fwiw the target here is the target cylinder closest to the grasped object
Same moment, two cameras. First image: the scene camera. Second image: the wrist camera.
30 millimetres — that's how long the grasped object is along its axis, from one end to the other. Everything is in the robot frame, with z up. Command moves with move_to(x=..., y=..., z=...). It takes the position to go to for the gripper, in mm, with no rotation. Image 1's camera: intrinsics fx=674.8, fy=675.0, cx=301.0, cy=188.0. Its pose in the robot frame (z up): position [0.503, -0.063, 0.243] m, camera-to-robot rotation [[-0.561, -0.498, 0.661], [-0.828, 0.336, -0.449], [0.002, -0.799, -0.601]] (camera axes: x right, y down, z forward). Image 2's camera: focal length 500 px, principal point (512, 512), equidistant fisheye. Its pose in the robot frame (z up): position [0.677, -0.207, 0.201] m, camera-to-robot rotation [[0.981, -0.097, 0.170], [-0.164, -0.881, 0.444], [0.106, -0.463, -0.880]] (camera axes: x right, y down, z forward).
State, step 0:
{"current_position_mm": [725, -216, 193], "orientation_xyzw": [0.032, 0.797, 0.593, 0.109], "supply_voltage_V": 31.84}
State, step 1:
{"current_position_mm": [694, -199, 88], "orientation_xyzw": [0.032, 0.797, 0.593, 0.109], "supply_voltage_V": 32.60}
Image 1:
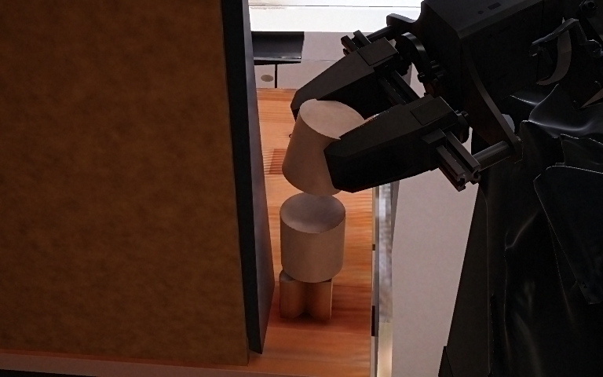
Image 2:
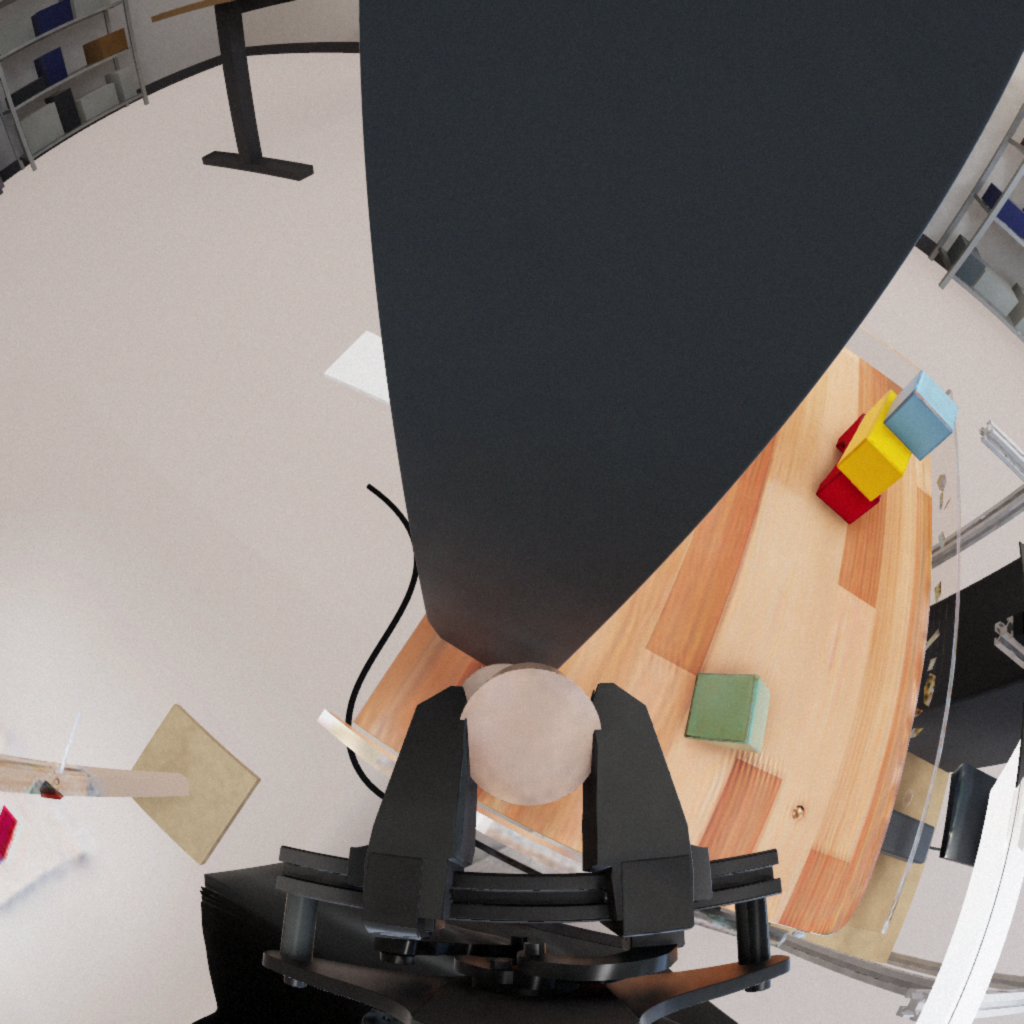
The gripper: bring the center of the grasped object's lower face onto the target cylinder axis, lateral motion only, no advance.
move_to(x=689, y=-196, z=88)
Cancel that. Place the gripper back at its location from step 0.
move_to(x=725, y=-216, z=193)
